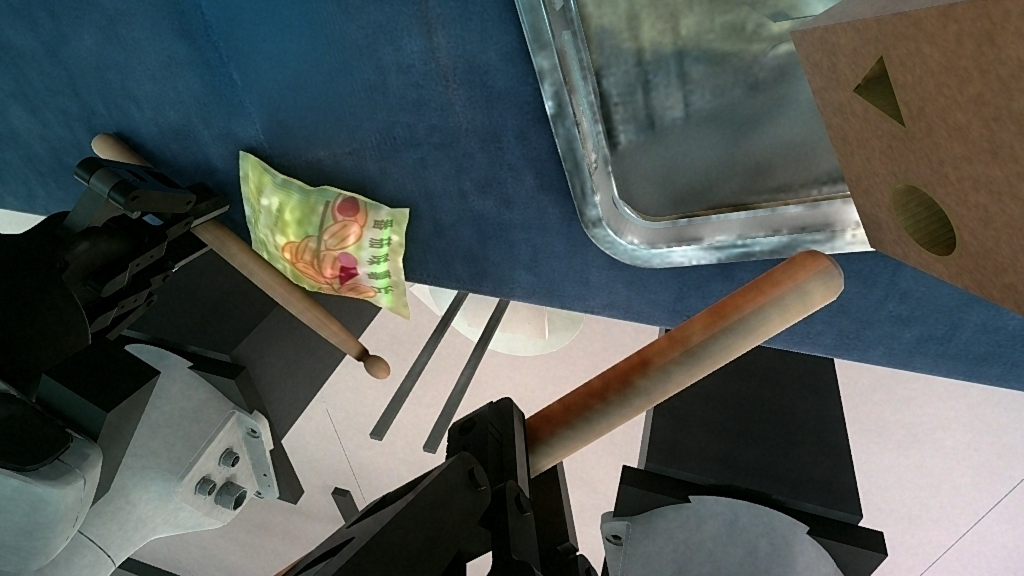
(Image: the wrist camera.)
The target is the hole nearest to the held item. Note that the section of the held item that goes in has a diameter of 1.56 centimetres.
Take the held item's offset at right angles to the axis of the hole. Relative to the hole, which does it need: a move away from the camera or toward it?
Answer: toward

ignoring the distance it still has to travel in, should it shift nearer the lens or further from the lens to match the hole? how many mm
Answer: nearer the lens, 2 mm

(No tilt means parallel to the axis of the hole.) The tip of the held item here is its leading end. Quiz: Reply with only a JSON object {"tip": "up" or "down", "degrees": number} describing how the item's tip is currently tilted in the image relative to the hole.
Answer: {"tip": "up", "degrees": 4}
